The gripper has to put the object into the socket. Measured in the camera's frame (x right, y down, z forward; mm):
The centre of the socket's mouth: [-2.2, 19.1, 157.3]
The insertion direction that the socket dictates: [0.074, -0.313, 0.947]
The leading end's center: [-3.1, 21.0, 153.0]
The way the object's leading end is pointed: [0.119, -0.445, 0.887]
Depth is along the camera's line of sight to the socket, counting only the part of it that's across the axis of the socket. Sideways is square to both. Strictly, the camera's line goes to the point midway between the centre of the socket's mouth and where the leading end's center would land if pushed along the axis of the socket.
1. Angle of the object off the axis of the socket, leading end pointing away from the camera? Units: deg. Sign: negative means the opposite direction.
-9
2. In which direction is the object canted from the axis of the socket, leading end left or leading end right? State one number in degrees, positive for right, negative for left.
1
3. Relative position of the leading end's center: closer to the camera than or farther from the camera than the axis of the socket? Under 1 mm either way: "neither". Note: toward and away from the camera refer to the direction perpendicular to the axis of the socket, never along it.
neither
